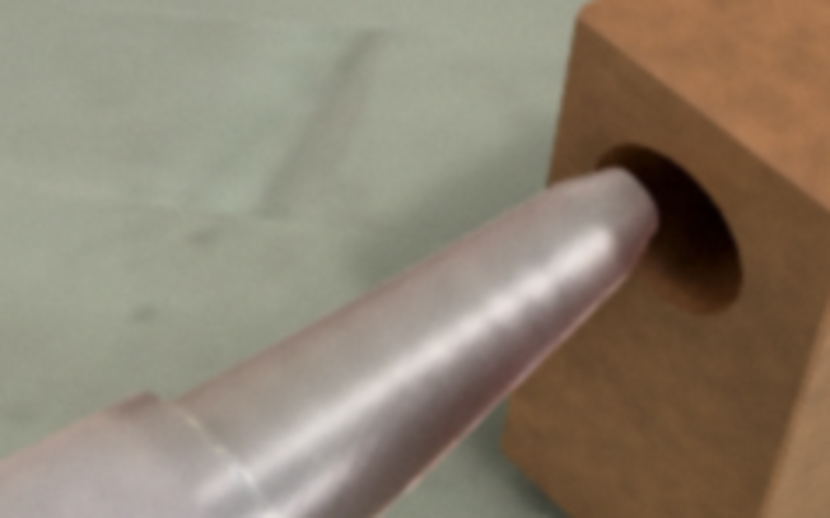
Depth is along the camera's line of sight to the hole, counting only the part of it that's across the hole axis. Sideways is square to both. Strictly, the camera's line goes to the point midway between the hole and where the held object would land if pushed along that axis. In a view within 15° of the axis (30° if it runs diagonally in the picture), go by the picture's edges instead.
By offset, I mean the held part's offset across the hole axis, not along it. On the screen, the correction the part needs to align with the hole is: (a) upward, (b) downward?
(b) downward
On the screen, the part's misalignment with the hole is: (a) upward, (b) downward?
(a) upward
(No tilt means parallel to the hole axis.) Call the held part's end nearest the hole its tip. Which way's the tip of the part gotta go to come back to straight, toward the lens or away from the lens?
Away
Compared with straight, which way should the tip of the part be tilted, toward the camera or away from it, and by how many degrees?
Away from the camera, 7°
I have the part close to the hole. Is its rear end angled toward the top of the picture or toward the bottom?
Bottom
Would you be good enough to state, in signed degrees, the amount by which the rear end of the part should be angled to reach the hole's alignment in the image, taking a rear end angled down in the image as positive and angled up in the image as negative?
-2°
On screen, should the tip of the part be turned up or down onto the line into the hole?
down
